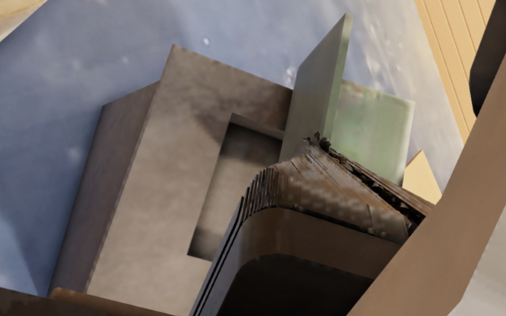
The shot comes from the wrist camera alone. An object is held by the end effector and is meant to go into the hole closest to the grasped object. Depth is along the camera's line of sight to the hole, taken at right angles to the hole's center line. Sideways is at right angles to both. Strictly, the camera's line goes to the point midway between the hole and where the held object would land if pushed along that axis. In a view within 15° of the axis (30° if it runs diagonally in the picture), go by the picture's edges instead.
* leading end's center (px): [345, 149]
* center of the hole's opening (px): [277, 202]
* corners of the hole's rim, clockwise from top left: [231, 112], [356, 157], [323, 292], [186, 254]
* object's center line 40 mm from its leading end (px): [402, 121]
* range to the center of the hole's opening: 16.6 cm
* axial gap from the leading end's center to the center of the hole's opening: 1.4 mm
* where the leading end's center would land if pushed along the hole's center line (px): [344, 149]

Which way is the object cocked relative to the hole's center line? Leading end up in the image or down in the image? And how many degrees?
up, 1.0°

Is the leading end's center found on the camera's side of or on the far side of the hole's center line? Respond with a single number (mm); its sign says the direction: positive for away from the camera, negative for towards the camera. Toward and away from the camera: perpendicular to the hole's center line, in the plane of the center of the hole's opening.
28.8

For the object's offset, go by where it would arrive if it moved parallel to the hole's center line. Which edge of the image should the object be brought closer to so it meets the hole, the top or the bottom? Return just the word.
bottom

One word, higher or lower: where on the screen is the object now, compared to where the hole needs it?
higher

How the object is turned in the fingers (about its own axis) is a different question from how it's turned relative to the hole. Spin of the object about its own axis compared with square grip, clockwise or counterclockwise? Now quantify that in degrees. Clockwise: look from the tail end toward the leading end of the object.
counterclockwise, 5.1°

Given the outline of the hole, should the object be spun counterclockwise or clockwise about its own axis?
clockwise
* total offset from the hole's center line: 29.4 mm
